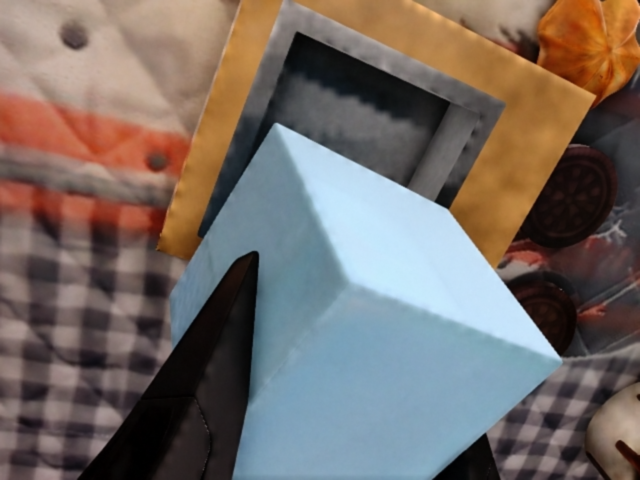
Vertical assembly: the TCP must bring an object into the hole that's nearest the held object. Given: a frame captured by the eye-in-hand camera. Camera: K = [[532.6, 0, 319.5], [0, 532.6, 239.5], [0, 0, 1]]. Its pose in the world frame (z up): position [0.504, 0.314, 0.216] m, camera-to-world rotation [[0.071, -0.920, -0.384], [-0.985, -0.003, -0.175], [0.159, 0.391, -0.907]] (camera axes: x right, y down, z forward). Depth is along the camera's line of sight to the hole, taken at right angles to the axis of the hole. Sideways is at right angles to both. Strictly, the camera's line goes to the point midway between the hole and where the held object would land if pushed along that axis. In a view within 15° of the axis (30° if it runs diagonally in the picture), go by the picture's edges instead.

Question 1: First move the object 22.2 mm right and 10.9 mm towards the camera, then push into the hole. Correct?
No. Tilt the object's rear end 15 deg towards the camera, pivoting on its leading end. Twist it 8 deg counterclockwise, as seen from its rear end. Then make that move, and push it straight in.
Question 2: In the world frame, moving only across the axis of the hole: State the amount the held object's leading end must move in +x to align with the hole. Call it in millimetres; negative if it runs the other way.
20.7
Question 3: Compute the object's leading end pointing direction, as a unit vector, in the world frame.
[0.23, 0.11, -0.97]
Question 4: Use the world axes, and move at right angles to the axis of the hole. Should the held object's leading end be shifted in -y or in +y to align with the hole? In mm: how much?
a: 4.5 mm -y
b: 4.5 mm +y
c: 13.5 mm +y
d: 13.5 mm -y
d
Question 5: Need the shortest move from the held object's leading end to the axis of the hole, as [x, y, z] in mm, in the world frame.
[20.7, -13.5, 0.0]
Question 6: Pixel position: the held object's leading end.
(310, 250)
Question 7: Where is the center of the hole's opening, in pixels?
(350, 169)
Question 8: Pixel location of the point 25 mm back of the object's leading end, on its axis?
(333, 309)
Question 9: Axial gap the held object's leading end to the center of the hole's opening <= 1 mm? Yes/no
no
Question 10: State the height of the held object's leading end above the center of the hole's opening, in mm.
15.2
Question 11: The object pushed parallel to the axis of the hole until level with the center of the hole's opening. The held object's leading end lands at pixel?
(303, 231)
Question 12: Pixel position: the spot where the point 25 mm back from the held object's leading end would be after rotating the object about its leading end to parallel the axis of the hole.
(324, 291)
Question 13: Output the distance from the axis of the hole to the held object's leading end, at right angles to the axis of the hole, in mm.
24.7
